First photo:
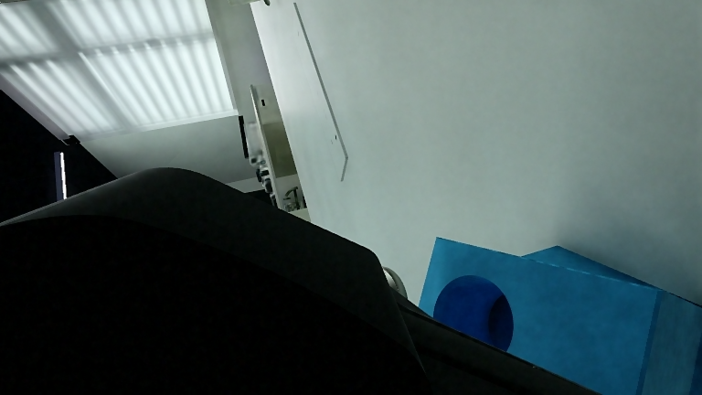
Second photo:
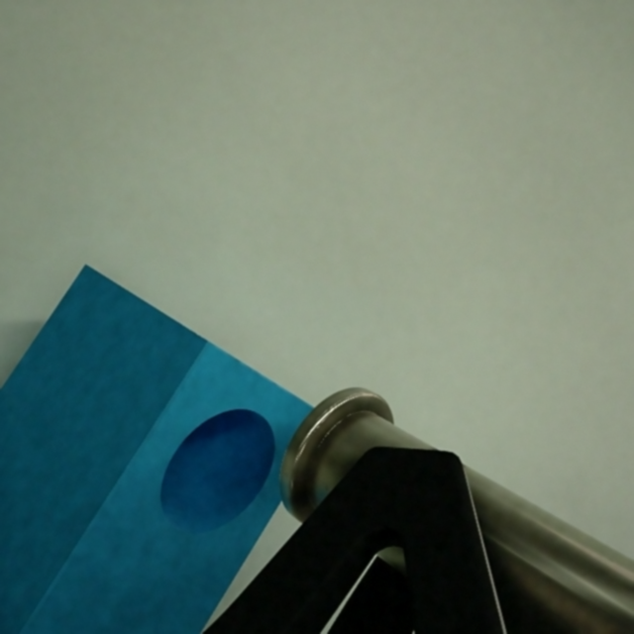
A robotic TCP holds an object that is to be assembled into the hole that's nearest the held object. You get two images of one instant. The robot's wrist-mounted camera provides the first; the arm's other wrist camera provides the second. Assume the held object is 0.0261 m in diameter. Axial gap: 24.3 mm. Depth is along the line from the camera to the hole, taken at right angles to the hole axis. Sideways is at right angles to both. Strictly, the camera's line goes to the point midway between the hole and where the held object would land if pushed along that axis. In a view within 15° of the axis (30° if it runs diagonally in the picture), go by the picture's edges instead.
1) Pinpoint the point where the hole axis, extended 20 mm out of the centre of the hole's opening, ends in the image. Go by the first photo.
(429,315)
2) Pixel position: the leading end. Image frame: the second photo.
(333,453)
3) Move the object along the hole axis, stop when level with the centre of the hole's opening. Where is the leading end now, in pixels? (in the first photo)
(427,315)
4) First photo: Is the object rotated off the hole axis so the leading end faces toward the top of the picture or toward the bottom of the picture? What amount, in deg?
Down, 0.4°
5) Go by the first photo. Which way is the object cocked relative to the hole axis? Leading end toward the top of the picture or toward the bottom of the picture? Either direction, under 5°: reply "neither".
neither
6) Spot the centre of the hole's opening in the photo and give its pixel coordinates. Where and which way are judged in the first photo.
(469,320)
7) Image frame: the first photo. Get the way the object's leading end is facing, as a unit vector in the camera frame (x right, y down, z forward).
[0.75, 0.27, 0.60]
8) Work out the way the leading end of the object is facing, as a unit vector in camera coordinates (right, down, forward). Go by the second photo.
[-0.67, -0.32, 0.67]
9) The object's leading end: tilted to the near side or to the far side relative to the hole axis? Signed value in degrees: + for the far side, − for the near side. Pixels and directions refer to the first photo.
-0.8
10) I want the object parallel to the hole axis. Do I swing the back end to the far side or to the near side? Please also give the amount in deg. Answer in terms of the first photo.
Near side, 0.8°
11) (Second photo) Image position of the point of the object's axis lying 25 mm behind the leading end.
(444,525)
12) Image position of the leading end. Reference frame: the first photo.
(376,309)
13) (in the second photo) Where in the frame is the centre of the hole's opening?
(221,471)
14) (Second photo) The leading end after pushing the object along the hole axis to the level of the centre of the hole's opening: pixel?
(251,398)
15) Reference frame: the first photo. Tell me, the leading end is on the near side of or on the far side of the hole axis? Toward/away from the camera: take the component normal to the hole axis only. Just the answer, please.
Far side
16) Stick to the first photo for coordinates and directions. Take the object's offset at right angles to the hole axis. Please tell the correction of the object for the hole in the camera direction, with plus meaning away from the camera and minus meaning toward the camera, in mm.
-17 mm
